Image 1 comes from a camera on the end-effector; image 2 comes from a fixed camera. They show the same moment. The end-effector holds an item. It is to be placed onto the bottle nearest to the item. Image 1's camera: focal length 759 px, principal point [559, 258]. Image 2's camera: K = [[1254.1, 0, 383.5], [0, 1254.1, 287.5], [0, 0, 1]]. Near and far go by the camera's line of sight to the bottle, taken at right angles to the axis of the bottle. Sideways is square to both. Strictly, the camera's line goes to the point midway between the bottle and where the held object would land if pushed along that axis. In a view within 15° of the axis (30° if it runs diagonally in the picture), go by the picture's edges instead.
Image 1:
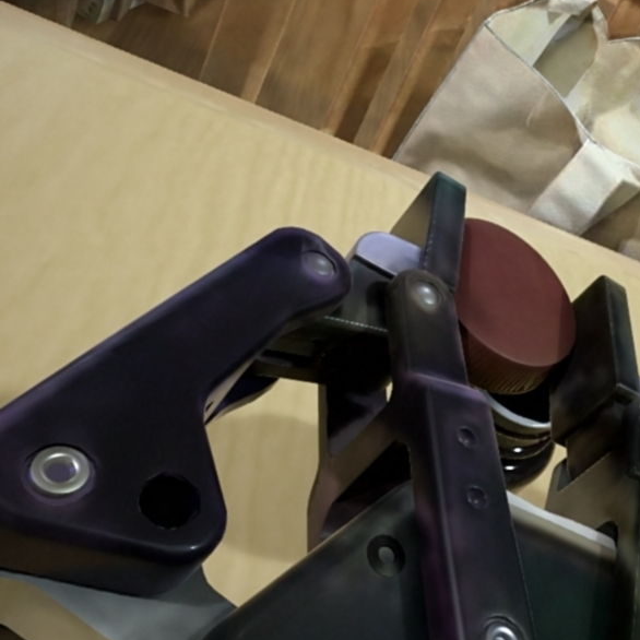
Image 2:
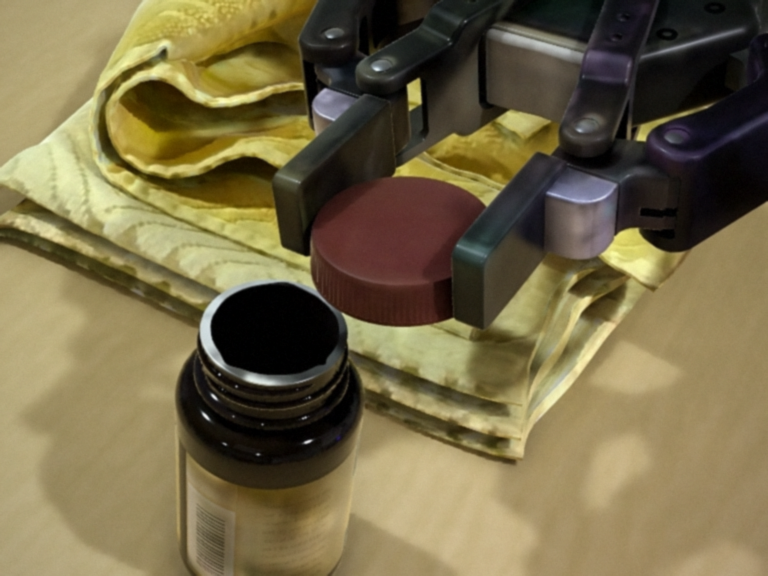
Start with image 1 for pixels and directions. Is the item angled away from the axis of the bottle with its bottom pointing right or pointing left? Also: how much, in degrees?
7.2 deg left

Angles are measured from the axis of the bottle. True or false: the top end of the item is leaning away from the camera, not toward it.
True

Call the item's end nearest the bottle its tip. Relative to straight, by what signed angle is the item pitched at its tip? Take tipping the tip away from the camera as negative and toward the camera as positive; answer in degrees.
+3.9°

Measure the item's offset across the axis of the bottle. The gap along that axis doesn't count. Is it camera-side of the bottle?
Yes.

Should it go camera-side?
No.

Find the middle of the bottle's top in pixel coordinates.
[523, 369]

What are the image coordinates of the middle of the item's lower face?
[480, 314]

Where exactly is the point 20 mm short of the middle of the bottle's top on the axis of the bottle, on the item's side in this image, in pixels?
[561, 326]

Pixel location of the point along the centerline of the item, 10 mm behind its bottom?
[506, 289]

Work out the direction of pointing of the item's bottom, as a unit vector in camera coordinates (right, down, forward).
[-0.63, 0.58, 0.51]

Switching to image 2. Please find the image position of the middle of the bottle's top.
[274, 329]

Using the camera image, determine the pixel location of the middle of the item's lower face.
[404, 266]

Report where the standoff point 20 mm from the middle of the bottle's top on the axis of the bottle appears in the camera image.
[278, 266]

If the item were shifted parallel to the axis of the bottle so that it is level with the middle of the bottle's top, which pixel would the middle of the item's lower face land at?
[392, 345]

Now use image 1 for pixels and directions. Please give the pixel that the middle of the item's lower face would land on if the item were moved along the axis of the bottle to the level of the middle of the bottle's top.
[433, 375]

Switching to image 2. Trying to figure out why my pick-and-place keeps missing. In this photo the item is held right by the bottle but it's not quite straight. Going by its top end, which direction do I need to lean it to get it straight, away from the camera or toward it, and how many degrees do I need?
Toward the camera, 3.8°

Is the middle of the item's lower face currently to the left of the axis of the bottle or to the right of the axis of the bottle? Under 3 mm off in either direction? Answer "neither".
right
